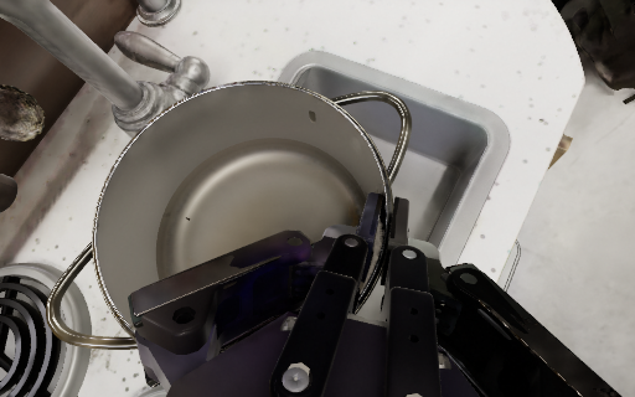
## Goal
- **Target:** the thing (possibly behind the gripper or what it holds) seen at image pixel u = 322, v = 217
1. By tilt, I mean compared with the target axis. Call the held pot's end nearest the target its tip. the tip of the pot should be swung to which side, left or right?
right

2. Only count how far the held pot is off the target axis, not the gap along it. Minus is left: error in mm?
-22 mm

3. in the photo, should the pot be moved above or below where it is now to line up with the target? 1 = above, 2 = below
1

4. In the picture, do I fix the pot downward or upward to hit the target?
Fix it upward in the picture.

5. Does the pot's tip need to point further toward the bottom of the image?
No
